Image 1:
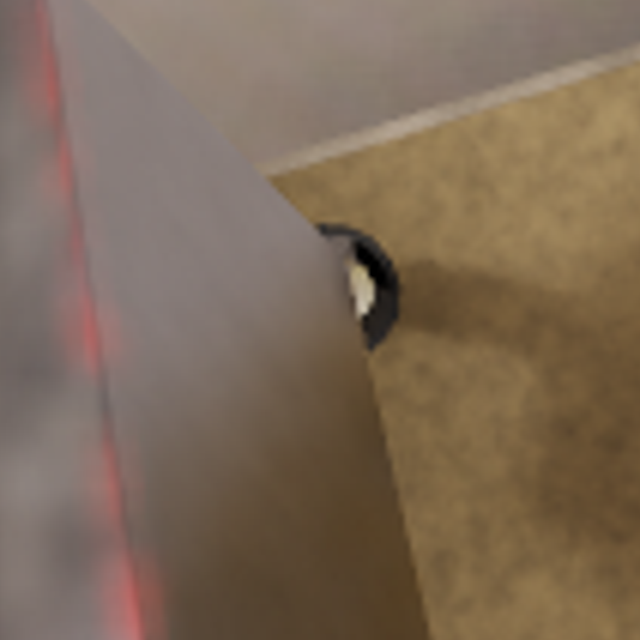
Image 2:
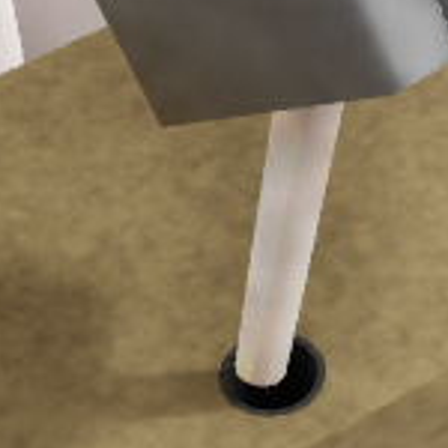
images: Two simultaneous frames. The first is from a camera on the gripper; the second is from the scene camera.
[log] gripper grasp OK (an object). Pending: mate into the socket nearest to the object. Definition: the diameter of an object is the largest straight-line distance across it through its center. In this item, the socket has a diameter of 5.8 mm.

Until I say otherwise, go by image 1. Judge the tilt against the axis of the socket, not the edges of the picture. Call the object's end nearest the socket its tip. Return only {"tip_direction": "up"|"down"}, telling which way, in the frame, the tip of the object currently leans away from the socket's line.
{"tip_direction": "up"}
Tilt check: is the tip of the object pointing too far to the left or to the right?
right
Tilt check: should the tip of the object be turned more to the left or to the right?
left
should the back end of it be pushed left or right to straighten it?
right
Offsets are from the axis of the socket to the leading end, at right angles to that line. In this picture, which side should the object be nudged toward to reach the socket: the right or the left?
It should be nudged toward the left.
